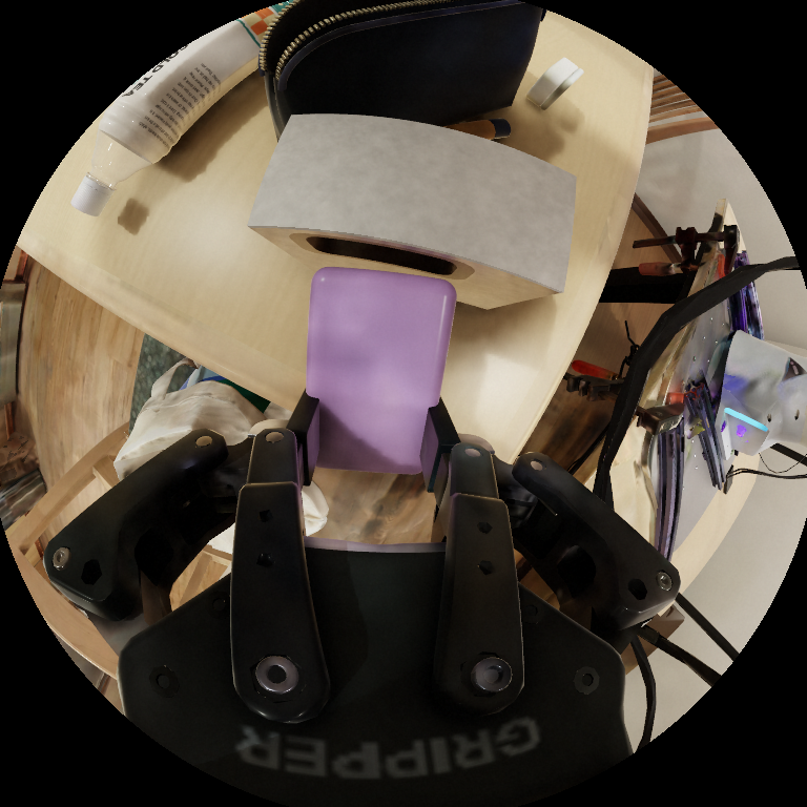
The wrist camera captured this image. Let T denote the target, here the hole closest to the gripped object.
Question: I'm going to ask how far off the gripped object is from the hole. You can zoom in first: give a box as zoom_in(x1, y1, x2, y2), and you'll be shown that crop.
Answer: zoom_in(190, 170, 600, 580)
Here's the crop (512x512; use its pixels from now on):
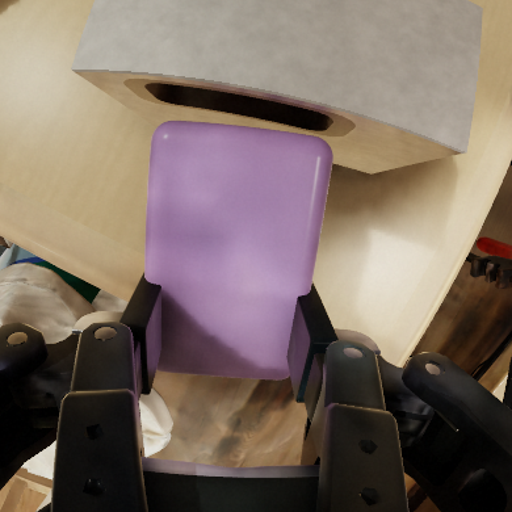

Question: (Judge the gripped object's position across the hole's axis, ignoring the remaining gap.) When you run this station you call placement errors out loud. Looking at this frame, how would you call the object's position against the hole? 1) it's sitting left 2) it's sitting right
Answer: 2

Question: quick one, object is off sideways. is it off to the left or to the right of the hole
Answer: to the right

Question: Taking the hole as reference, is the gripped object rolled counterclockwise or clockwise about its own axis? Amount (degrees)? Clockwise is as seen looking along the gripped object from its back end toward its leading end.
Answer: clockwise, 5.6°

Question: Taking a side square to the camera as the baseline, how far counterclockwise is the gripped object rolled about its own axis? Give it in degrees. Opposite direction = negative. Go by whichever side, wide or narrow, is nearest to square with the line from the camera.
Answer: -1.4

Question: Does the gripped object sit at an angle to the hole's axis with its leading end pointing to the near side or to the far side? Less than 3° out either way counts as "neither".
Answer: near side

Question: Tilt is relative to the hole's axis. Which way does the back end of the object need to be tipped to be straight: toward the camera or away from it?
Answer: The back end needs to be tipped toward the camera.

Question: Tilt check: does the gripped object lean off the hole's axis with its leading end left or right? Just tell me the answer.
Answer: left

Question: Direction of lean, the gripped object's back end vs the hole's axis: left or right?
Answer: right

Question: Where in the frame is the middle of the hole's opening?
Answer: [238, 105]

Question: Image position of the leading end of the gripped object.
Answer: [244, 127]

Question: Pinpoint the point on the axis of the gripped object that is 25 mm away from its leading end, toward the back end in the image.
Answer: [234, 213]

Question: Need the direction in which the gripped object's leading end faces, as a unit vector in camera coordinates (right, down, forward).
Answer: [0.13, -0.92, -0.38]

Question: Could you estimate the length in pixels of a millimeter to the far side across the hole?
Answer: 0.9

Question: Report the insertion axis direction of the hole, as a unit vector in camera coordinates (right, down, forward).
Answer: [0.22, -0.95, -0.23]

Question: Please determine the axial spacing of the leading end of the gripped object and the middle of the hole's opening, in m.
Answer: 0.0058 m

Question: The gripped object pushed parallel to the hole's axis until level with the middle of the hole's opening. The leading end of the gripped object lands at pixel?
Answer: [249, 107]

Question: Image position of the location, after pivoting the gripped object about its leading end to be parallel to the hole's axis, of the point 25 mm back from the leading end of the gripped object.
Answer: [225, 213]
